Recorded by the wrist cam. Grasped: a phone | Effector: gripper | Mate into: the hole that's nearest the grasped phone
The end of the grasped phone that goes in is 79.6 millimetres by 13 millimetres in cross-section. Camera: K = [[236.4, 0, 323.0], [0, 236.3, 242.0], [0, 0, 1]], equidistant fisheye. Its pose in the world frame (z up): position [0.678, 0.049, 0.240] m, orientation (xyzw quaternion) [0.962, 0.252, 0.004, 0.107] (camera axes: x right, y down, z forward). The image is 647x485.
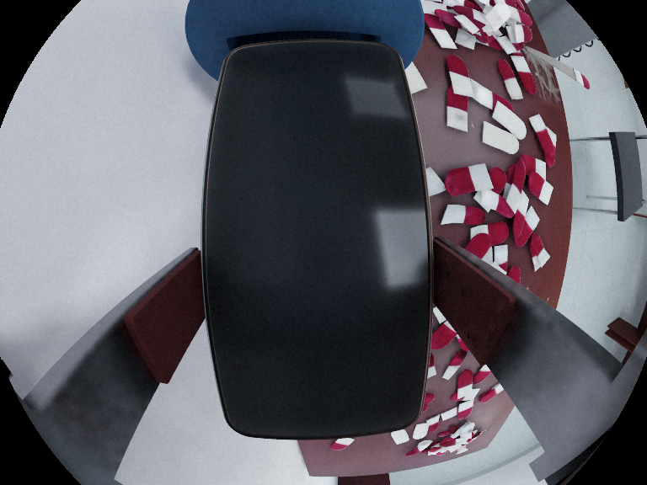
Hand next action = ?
Shift the phone 5 mm left and 9 mm away from the camera. Then guide it straight in.
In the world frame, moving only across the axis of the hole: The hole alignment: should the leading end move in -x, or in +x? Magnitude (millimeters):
-x, 4 mm
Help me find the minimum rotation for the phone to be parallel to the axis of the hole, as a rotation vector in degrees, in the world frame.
[-1, -1, -2]
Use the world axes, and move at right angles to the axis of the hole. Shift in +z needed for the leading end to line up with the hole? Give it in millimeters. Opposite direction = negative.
-8
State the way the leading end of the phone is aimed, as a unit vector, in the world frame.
[-0.51, 0.82, -0.25]
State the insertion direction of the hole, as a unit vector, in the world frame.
[-0.48, 0.84, -0.27]
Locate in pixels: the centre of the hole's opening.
(303, 41)
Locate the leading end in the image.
(312, 46)
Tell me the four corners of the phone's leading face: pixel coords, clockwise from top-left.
(236, 44), (388, 42), (382, 58), (242, 61)
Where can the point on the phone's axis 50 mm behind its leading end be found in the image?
(313, 132)
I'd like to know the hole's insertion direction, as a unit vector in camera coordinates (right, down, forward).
[0.00, -1.00, 0.06]
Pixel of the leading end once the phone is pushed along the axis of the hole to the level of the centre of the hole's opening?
(312, 29)
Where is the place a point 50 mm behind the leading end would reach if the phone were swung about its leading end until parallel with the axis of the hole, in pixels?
(309, 131)
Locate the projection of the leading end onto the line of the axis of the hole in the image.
(301, 58)
